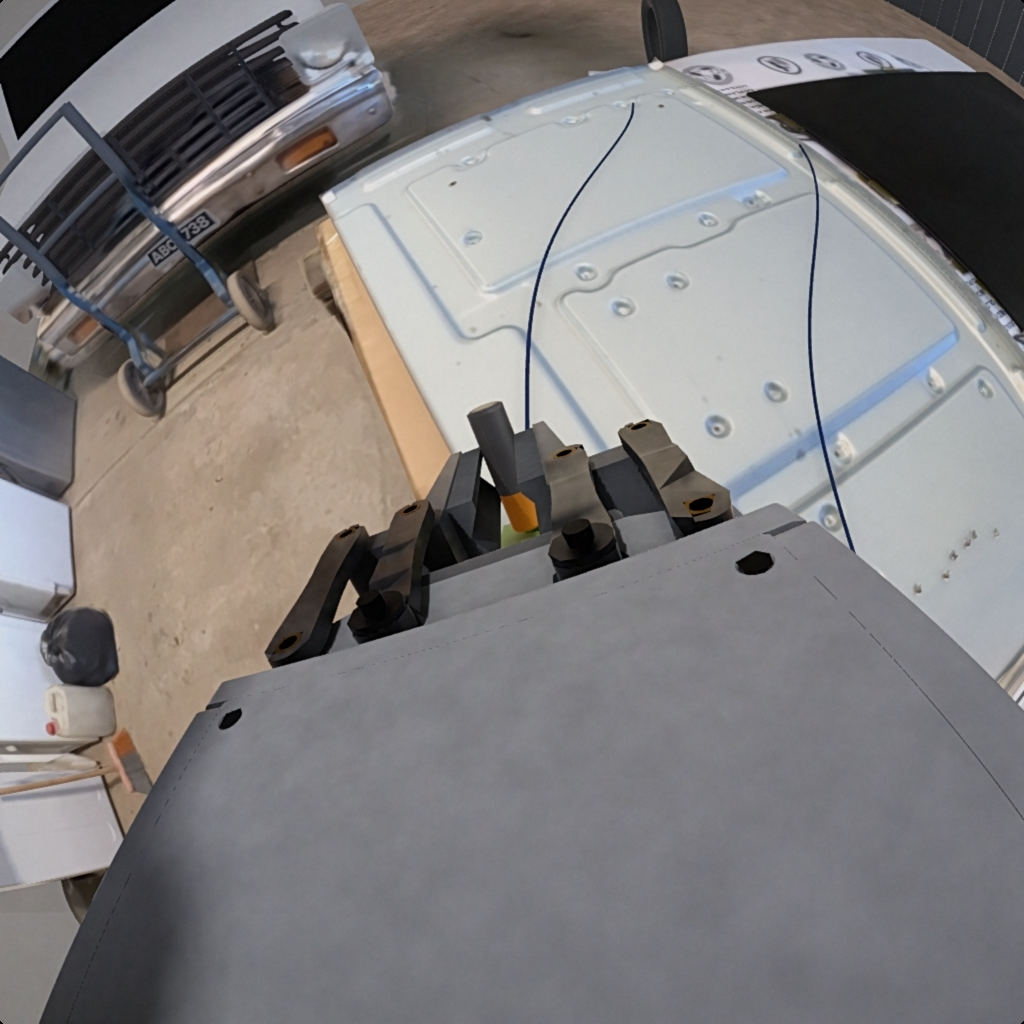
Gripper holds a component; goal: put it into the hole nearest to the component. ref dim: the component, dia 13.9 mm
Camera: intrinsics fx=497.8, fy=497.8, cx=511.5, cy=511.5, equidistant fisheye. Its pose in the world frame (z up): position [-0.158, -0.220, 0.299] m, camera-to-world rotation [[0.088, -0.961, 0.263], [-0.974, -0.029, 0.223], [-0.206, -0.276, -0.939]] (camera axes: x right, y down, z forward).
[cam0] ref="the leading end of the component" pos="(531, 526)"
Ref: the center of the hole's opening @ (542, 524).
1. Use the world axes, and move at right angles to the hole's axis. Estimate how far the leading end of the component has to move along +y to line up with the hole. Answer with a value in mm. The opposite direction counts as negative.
-3.6
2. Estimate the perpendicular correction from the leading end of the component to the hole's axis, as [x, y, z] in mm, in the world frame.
[2.7, -3.6, -2.2]
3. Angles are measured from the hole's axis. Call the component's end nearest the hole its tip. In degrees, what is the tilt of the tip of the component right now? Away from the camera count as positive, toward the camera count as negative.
+10.0°
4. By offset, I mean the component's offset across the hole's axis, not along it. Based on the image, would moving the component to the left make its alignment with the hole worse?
Yes
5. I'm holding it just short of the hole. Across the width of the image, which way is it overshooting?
To the left.
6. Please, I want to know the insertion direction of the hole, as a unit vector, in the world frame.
[-0.81, -0.30, -0.50]
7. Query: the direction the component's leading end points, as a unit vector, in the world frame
[-0.71, -0.29, -0.65]
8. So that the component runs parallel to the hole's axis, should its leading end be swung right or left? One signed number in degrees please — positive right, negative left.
-2.0
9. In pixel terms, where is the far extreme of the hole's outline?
(540, 519)
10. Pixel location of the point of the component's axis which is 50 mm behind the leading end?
(483, 407)
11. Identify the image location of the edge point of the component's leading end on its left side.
(516, 532)
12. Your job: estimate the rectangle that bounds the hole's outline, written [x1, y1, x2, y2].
[522, 516, 562, 532]
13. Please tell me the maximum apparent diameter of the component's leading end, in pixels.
32 px
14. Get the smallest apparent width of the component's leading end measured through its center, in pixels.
12 px
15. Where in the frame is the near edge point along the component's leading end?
(533, 532)
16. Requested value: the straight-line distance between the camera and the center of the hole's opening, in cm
19.6 cm
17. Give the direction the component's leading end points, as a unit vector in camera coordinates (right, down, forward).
[0.35, 0.87, 0.36]
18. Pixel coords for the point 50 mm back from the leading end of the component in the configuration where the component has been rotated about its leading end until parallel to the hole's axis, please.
(488, 404)
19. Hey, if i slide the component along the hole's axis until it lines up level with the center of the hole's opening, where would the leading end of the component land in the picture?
(531, 529)
